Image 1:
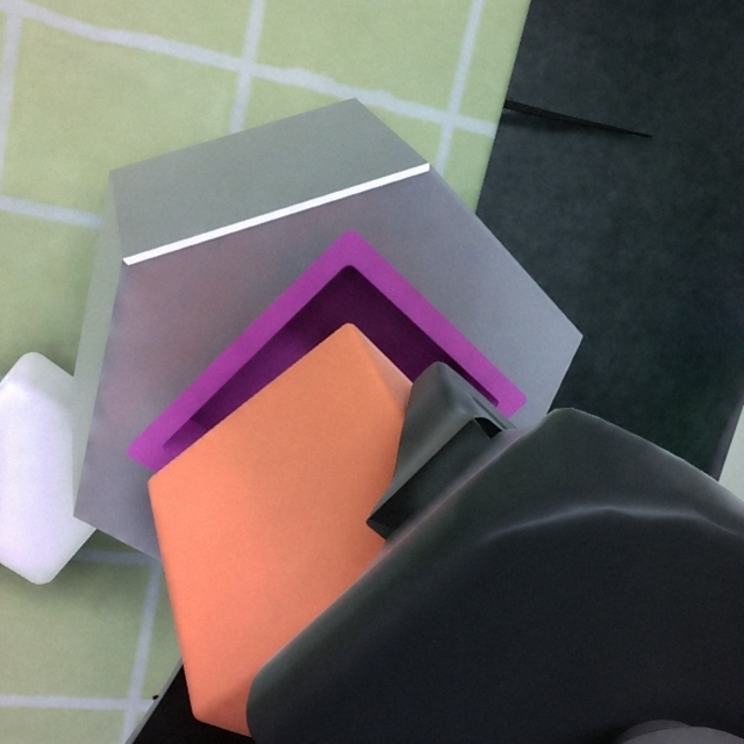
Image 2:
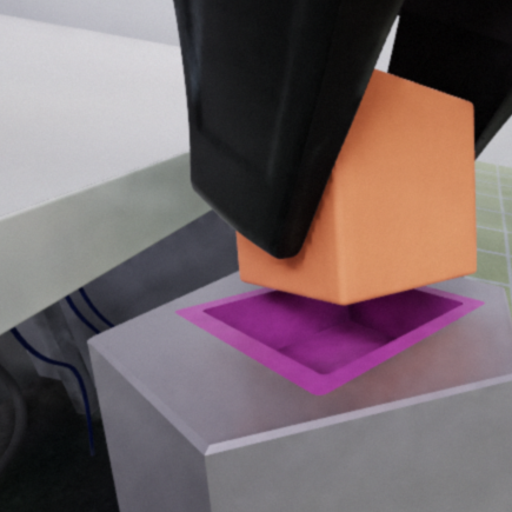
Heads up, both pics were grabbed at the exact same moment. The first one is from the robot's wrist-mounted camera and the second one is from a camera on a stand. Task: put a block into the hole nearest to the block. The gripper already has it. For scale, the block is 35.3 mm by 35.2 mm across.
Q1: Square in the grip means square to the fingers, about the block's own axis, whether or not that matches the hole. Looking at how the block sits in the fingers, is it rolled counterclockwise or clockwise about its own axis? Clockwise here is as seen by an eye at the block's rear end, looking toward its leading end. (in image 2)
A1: Clockwise
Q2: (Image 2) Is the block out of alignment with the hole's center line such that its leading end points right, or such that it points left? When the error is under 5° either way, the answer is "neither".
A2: neither
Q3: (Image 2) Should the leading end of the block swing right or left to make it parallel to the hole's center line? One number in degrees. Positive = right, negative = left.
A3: -1.8
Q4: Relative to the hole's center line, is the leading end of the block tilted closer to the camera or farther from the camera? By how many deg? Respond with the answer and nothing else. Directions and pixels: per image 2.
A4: Closer, 7.6°
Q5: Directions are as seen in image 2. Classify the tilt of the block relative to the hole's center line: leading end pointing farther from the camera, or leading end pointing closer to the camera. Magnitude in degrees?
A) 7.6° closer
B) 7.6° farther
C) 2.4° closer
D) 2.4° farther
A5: A
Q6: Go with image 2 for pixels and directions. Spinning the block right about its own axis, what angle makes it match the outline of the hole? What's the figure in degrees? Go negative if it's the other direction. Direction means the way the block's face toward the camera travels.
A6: 4.4
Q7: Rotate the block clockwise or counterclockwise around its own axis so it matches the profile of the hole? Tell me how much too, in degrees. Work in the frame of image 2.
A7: Counterclockwise, 4.4°
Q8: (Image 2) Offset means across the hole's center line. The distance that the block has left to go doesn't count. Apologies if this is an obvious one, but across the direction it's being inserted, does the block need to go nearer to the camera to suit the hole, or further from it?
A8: nearer
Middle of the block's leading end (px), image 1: (320,459)
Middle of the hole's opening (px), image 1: (340,424)
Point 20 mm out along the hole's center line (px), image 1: (381,510)
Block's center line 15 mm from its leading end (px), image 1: (352,538)
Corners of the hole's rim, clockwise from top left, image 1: (159,448), (348,261), (501,403), (334,554)
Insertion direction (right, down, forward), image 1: [-0.30, -0.51, 0.81]
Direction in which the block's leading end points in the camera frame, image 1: [-0.32, -0.61, 0.72]
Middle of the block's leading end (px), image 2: (362,278)
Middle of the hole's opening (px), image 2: (340,306)
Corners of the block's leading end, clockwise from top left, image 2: (238,283), (372,262), (479,273), (343,308)
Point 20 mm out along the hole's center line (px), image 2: (338,210)
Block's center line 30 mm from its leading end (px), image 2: (355,131)
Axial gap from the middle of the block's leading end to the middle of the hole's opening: 5.5 mm
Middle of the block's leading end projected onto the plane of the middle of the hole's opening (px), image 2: (362,303)
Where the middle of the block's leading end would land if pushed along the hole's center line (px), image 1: (311,437)
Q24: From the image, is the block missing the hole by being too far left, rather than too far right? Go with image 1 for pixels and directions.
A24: Yes
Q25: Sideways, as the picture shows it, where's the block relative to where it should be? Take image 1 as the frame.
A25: Too far left
